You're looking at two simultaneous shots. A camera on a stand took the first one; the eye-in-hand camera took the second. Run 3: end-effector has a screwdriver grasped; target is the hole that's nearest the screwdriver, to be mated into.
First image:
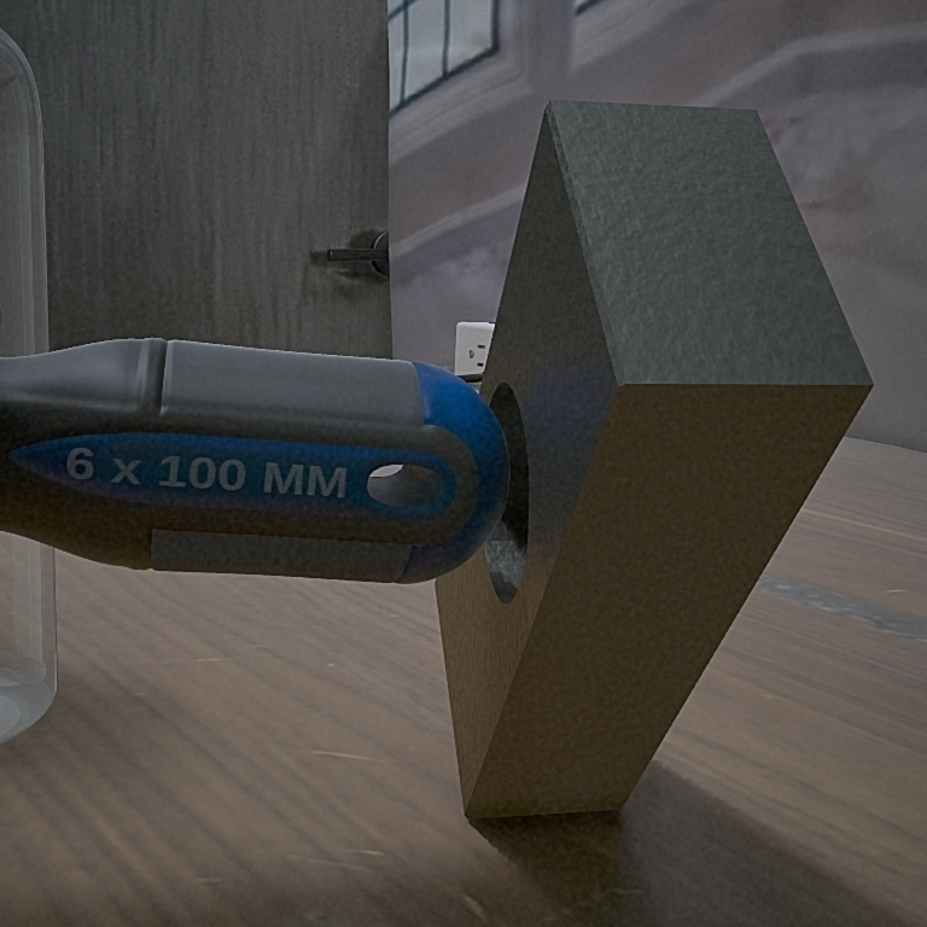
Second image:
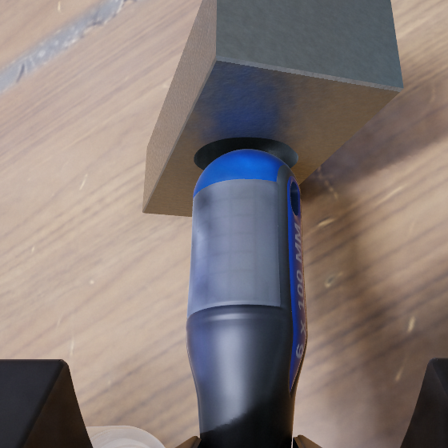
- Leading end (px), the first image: (501,479)
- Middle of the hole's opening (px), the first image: (503,493)
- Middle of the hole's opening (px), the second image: (246,159)
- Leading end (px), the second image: (247,157)
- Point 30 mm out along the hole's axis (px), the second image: (246,248)
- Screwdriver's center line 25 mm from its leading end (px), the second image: (247,229)
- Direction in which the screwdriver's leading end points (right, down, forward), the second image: [-0.03, -0.86, 0.51]
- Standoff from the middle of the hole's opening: 1 mm
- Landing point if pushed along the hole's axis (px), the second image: (247,156)
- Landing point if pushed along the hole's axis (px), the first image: (505,479)

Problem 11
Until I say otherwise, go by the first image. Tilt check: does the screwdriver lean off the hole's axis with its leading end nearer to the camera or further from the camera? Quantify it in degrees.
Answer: 3° further

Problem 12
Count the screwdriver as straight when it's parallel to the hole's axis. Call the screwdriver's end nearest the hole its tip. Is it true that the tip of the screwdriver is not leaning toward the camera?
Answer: Yes

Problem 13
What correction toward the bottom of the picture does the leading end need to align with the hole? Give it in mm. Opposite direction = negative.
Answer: 2

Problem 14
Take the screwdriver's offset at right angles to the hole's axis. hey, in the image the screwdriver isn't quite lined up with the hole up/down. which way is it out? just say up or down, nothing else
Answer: up

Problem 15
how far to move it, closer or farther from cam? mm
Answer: farther, 2 mm

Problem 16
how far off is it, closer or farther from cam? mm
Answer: closer, 2 mm

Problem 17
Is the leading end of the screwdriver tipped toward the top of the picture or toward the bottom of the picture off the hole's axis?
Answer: Down

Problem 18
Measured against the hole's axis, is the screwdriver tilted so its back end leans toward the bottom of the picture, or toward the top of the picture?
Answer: Up
